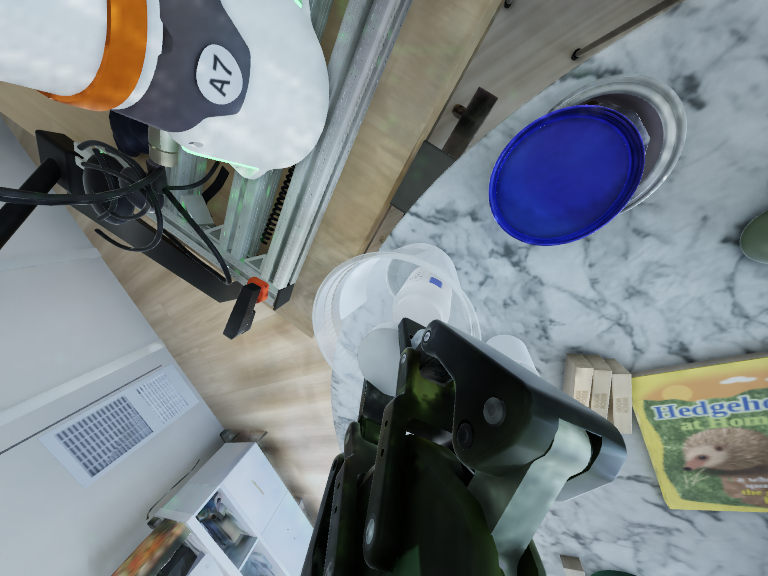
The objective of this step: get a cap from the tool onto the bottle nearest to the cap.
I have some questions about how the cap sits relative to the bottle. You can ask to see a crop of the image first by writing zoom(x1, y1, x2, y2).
zoom(330, 270, 470, 410)
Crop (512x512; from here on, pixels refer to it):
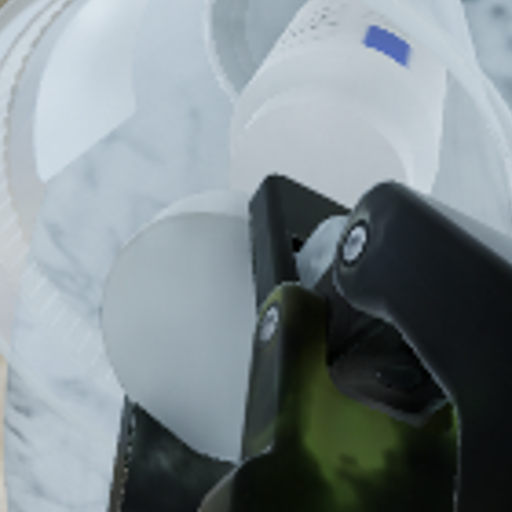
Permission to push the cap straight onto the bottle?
Not yet. Tilt the cap's rear end 6 degrees right and 8 degrees away from the camera, pivoting on its leading end. Move the cap 5.2 mm right and 9.5 mm towards the camera. Then slide it straight on.
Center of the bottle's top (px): (315, 189)
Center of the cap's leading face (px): (240, 308)
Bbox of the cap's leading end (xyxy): [128, 189, 363, 423]
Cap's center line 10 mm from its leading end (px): (222, 333)
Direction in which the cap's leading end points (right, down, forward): [0.36, -0.17, 0.92]
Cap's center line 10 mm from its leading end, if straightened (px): (226, 341)
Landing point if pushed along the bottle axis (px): (280, 213)
